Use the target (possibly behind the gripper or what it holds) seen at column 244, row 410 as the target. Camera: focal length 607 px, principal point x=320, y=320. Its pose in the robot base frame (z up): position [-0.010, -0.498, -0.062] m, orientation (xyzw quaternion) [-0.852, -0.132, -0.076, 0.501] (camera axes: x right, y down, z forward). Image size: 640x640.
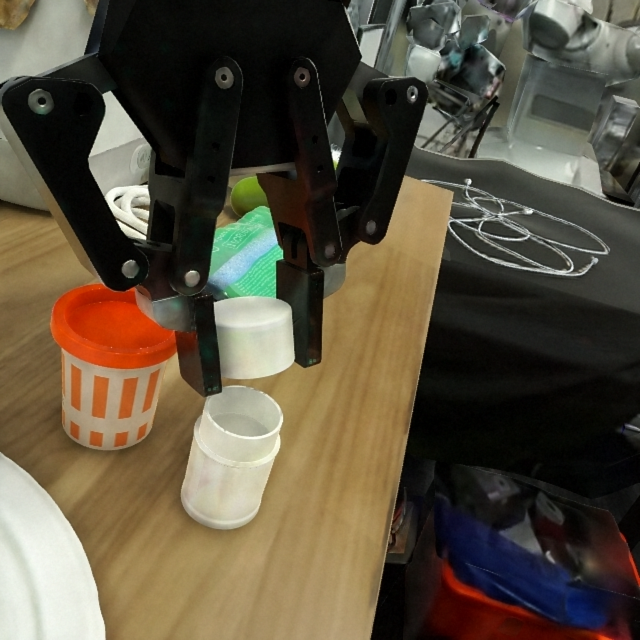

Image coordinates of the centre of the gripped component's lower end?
x=249, y=360

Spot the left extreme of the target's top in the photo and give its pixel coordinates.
x=205, y=400

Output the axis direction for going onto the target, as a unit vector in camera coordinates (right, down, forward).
[-0.26, 0.83, 0.49]

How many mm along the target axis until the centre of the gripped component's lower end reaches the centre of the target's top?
19 mm

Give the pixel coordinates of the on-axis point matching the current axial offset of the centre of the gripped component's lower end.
x=255, y=369

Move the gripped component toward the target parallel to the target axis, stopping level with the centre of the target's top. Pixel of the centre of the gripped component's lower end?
x=239, y=400

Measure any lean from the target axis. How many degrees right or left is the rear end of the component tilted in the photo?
17° left.

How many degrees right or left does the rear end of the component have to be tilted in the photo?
17° right.

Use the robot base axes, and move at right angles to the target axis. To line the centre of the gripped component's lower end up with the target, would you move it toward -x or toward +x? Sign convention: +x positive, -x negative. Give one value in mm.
3

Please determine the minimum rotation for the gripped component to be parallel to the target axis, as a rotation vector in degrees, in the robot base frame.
[9, 18, 0]

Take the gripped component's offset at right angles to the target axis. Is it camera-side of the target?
No.

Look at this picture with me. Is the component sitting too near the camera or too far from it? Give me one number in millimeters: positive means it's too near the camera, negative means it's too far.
-5 mm

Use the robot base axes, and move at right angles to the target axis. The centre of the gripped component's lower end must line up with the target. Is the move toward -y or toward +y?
-y

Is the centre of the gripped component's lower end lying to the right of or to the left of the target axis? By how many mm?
3 mm left

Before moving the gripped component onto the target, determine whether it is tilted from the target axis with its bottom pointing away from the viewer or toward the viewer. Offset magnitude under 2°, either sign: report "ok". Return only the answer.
toward
